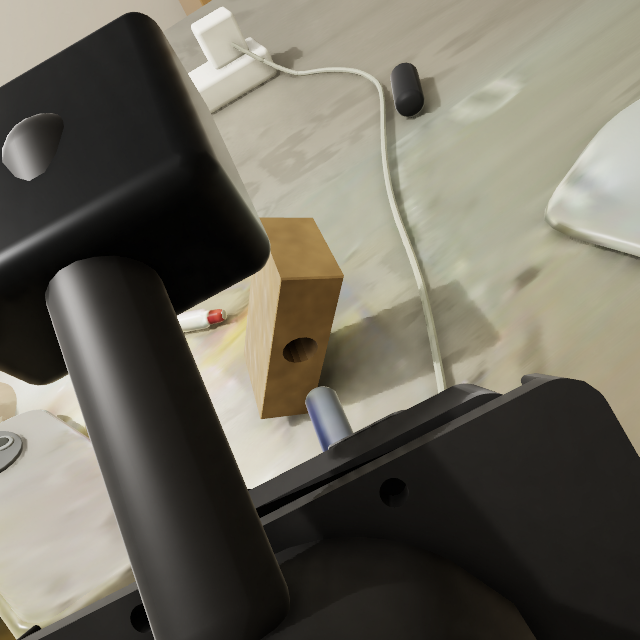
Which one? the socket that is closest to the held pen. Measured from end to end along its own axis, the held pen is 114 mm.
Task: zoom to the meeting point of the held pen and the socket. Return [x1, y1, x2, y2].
[240, 280, 410, 450]
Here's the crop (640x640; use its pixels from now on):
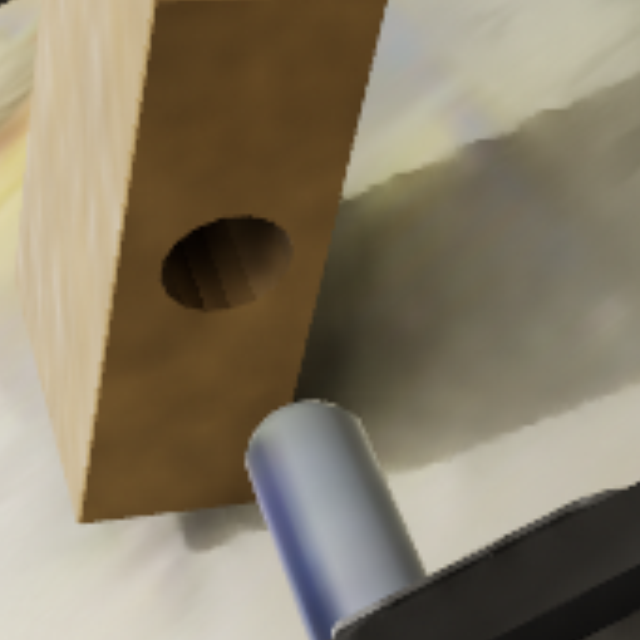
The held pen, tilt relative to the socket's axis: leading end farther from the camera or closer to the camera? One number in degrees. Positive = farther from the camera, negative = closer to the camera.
0
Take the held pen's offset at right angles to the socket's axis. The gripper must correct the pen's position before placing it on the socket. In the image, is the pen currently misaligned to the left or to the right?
To the right
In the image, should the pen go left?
Yes
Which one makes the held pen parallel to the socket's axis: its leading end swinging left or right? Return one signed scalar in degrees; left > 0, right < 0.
-1
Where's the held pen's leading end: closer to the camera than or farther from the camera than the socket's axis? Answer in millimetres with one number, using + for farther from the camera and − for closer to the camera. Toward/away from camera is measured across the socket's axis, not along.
+2.2
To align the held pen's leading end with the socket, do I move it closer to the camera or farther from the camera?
Closer
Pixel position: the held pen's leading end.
(298, 430)
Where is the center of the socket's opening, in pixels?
(227, 264)
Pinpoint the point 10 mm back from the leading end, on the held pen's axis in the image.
(327, 503)
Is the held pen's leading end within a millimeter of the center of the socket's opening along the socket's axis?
No
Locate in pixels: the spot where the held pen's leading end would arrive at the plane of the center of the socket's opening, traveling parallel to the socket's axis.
(239, 274)
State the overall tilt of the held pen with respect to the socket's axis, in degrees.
1
